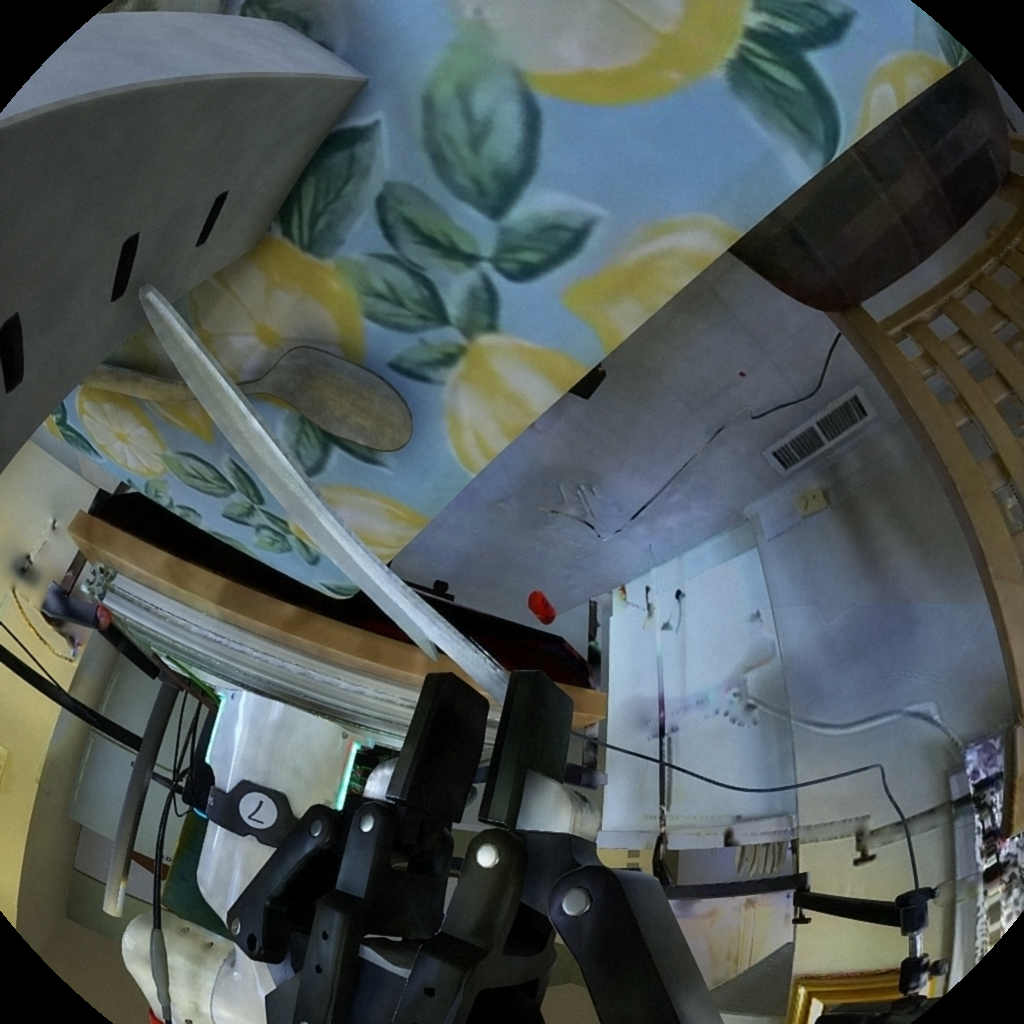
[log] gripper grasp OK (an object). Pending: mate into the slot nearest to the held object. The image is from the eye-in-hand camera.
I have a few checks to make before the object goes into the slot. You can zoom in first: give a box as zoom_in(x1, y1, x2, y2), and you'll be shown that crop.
zoom_in(40, 140, 290, 390)
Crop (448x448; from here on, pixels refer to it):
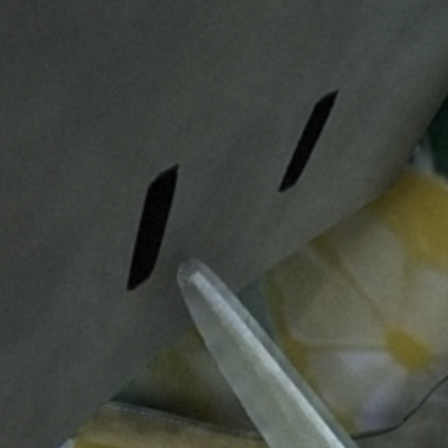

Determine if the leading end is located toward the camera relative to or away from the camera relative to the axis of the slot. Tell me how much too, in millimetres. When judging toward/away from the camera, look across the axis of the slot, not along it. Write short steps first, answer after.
Leading end at (181, 264), slot at (151, 230)
Gap along the axis ≈ 2.6 mm
Pushed straight in, it lands at (166, 253)
Its miss has a component of 26.0 px away from the camera
Scale that way ≈ 3.7 px/mm
Offset = 26.0 / 3.7 = 7.0 mm
Answer: Away, 7.0 mm

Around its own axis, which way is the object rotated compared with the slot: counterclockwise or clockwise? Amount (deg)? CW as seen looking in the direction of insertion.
Counterclockwise, 8°

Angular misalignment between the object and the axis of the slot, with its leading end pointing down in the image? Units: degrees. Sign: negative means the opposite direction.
-14
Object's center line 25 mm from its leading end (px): (294, 422)
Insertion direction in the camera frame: [-0.69, -0.53, -0.49]
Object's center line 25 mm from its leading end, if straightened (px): (333, 381)
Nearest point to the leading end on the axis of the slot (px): (166, 242)
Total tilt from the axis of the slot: 14°
